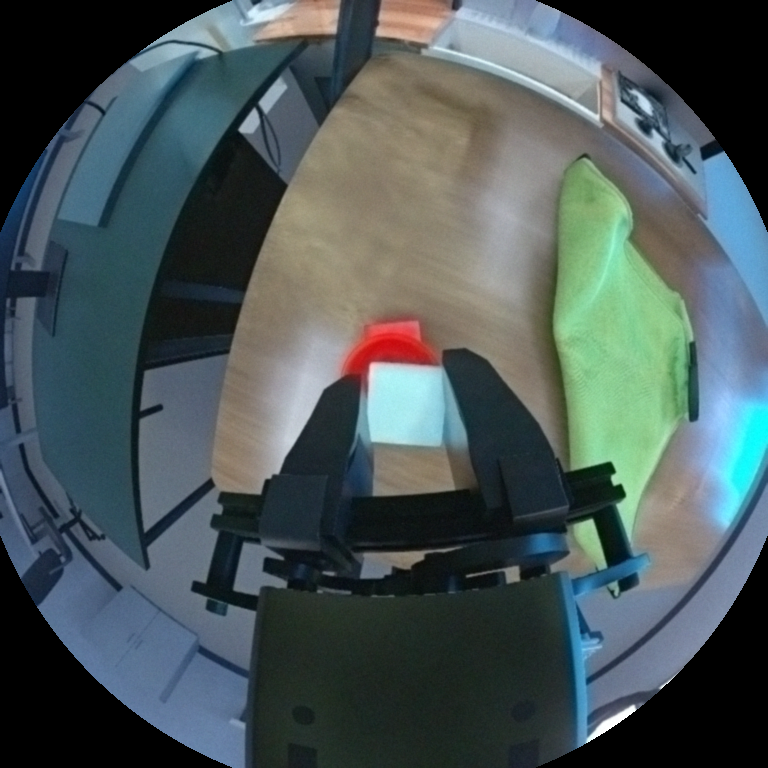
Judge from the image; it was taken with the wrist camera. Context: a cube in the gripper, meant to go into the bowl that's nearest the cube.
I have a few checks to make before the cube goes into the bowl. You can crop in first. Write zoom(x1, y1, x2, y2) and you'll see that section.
zoom(250, 260, 490, 500)
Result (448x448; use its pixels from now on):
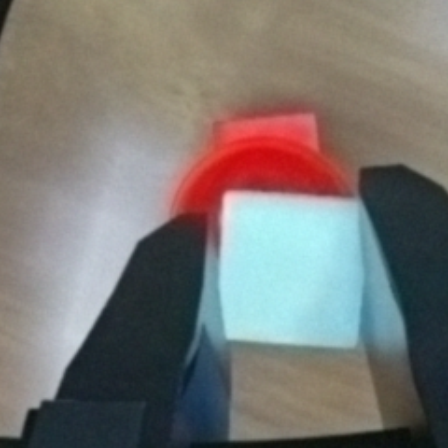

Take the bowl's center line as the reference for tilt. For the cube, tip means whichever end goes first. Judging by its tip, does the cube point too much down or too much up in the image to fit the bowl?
down

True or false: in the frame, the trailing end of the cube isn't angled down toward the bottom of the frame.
True

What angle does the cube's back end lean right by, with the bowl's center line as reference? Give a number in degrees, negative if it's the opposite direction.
0

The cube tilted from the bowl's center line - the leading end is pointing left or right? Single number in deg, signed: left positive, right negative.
0

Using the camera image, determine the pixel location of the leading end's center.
(292, 254)

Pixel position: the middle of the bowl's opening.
(264, 235)

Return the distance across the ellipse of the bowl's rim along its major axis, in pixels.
176 px

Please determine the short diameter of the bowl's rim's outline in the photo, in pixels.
171 px

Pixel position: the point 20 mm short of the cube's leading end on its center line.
(292, 269)

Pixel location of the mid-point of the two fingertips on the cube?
(289, 245)

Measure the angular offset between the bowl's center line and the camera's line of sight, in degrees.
12°

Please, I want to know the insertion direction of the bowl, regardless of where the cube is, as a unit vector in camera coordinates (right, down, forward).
[0.08, -0.19, 0.98]

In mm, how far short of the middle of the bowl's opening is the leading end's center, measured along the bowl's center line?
Can't tell exactly from nearly end-on: about 12 to 25 mm. A look from the side would settle it.

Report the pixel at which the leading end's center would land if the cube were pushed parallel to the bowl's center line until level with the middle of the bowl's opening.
(292, 232)
